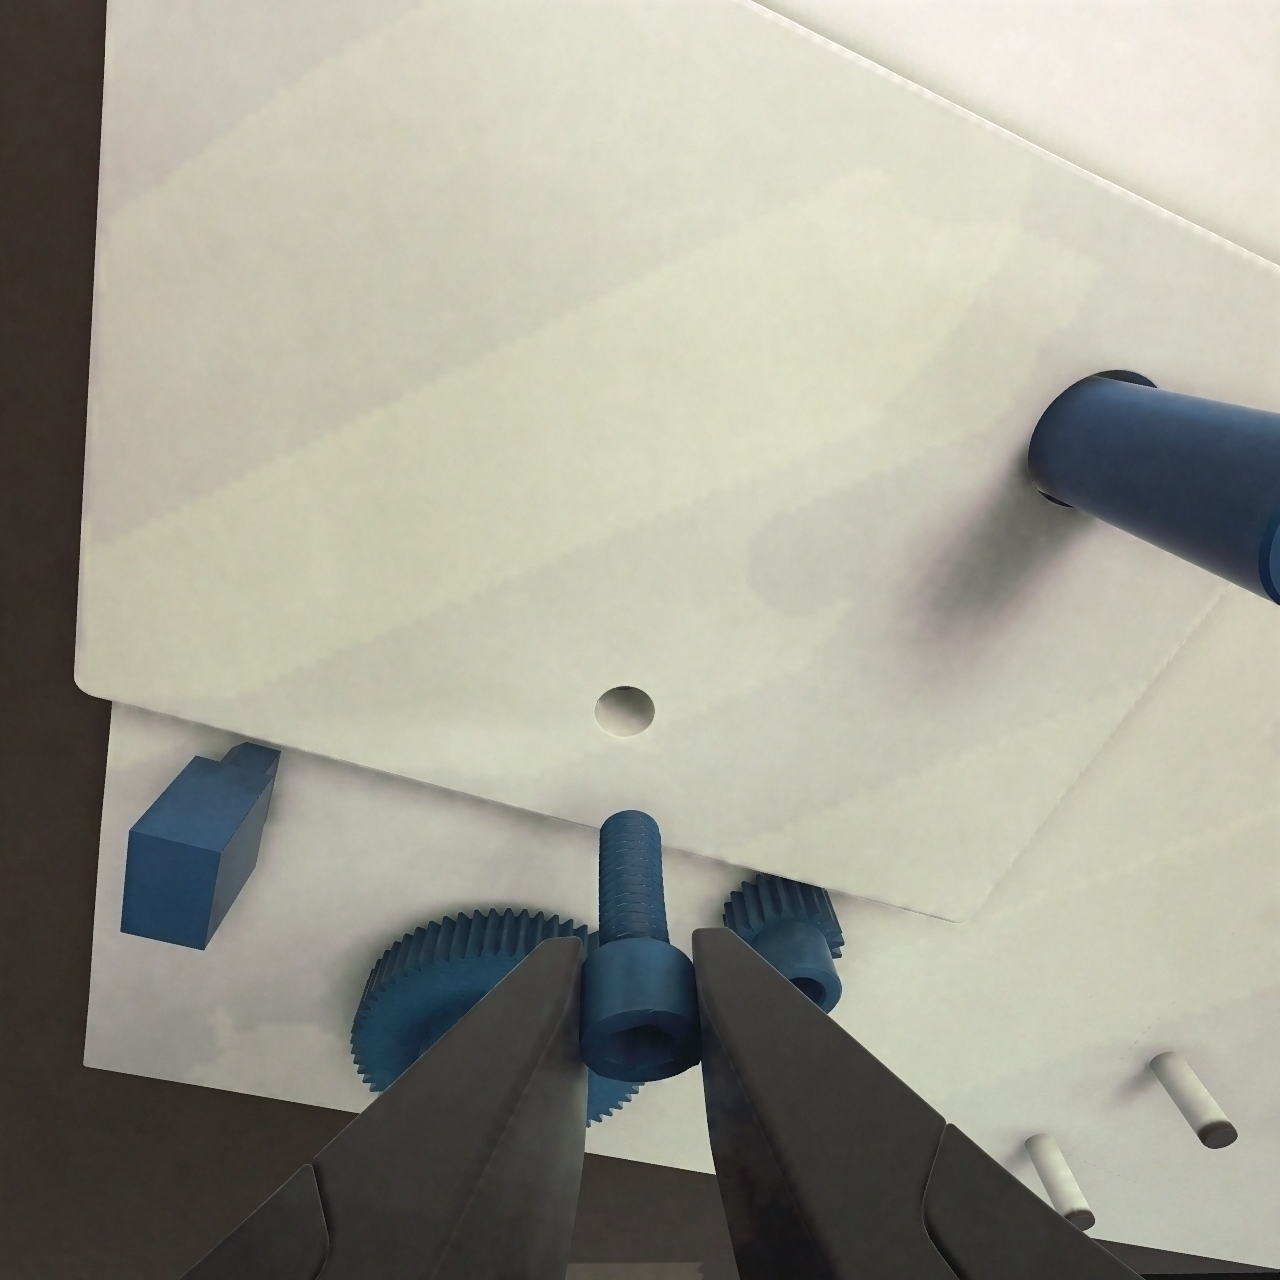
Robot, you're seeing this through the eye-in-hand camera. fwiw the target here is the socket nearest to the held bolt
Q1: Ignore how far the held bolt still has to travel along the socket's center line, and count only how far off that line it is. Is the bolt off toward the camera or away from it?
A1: away
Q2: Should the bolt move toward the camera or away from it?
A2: toward
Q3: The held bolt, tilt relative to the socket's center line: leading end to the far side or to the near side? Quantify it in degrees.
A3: near side, 4 degrees
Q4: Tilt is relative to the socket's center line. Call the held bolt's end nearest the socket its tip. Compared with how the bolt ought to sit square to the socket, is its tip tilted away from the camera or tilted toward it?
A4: Toward it
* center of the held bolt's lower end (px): (629, 832)
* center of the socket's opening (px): (624, 712)
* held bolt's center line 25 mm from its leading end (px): (639, 1019)
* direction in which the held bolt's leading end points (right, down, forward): [-0.05, -0.51, 0.86]
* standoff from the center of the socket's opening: 20.1 mm
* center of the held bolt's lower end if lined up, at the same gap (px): (628, 798)
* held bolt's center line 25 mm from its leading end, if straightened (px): (637, 1007)
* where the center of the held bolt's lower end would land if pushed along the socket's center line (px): (626, 743)
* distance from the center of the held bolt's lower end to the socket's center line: 5.5 mm
